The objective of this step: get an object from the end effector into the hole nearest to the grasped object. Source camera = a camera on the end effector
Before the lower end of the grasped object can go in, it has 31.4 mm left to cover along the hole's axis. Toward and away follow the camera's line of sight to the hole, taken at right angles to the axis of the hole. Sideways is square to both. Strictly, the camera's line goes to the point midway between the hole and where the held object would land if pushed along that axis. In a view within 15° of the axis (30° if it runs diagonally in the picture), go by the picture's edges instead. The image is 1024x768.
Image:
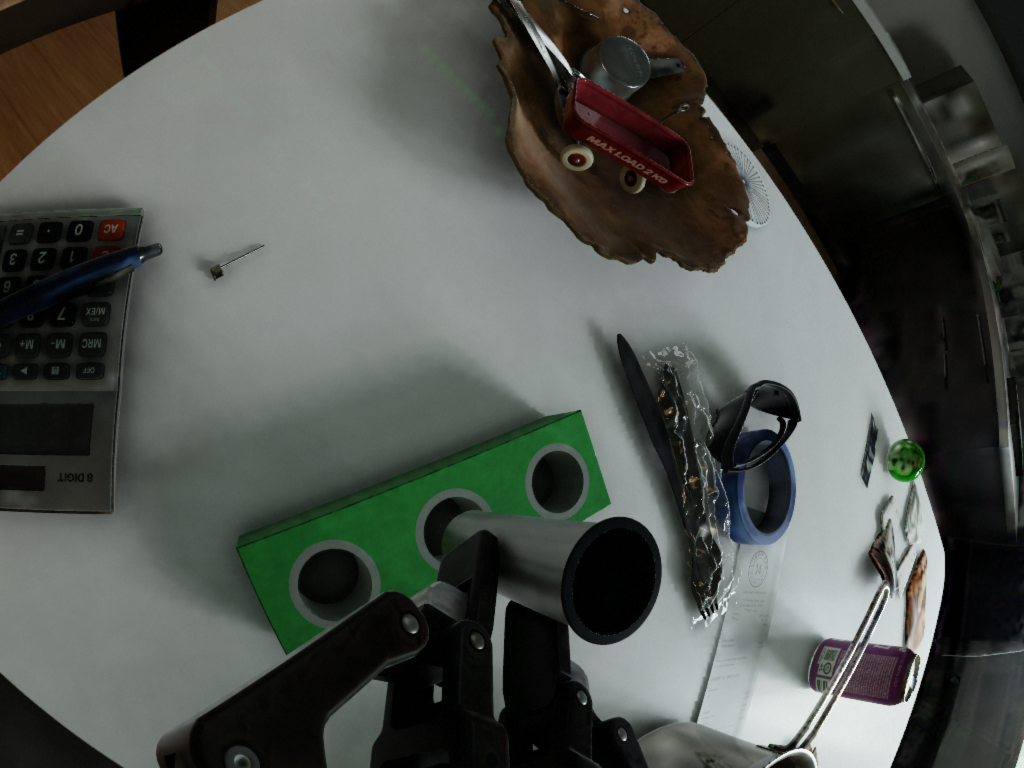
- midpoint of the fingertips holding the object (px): (505,571)
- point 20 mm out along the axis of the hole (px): (476,537)

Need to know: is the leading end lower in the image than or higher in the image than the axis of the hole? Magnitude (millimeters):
lower, 3.0 mm

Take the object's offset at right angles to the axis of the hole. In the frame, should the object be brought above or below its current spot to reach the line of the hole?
Above
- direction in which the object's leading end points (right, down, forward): [-0.50, 0.16, 0.85]
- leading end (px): (473,543)

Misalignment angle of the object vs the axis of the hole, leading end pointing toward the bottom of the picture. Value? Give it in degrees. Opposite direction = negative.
0.3

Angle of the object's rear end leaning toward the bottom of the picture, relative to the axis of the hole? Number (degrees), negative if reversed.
-0.3

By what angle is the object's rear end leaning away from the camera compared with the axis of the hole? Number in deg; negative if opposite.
0.2

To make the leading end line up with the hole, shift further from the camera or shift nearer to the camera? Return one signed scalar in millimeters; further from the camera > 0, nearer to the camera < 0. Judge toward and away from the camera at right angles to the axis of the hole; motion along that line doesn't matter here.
6.1
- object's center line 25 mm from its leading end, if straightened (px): (504,553)
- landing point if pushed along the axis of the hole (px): (443,534)
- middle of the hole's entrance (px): (457,531)
